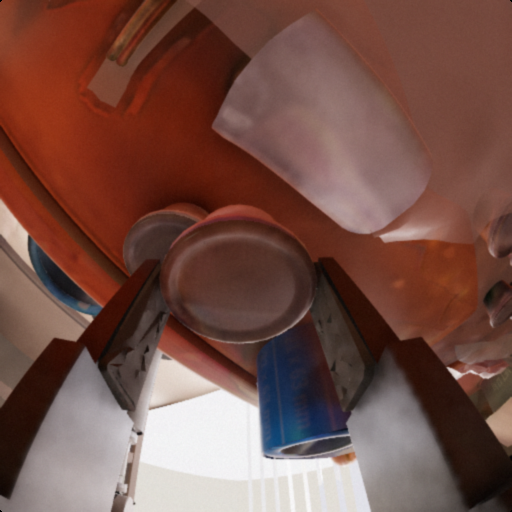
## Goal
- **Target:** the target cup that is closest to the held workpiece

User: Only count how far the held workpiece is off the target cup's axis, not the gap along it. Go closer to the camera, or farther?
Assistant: Farther.
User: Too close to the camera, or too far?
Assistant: Too close.
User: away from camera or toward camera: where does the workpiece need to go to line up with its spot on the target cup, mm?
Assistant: away from camera, 16.4 mm
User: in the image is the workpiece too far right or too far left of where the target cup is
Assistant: too far right
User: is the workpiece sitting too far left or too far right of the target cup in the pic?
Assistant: too far right
